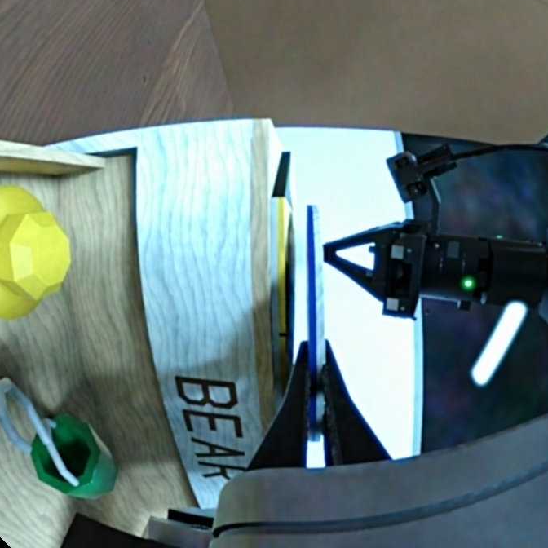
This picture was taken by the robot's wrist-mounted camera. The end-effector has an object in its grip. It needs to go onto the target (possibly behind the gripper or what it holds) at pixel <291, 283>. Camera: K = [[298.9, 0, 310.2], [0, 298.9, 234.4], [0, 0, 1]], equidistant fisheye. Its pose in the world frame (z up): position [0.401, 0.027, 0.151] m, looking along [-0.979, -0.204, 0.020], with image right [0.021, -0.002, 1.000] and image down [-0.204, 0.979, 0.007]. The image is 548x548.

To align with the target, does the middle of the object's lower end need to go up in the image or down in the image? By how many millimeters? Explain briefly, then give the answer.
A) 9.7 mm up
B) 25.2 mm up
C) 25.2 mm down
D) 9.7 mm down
Leading end at [306, 323], target at [291, 283]
Gap along the axis ≈ 9.8 mm
Pushed straight on, it lands at [290, 323]
Its miss has a component of 39.8 px down in the image
Scale that way ≈ 1.58 px/mm
Offset = 39.8 / 1.58 = 25.2 mm
Final answer: B
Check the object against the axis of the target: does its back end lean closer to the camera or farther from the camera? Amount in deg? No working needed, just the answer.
0°
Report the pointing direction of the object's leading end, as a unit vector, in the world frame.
[0.00, 0.01, -1.00]
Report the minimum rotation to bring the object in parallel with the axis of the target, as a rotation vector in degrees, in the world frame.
[-1, 0, 0]
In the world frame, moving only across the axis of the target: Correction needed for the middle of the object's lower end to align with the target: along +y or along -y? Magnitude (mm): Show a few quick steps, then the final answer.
Move down in the image ≈ -25.1 mm, along [0.02, 1.00, 0.00]
Move farther from the camera ≈ 15.8 mm, along [-1.00, 0.02, 0.00]
y: -25.1 × 1.0 + 15.8 × 0.02 = -24.8 mm
Final answer: -y, 24.8 mm
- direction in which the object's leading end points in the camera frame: [-1.00, 0.00, -0.02]
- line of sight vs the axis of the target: 88°
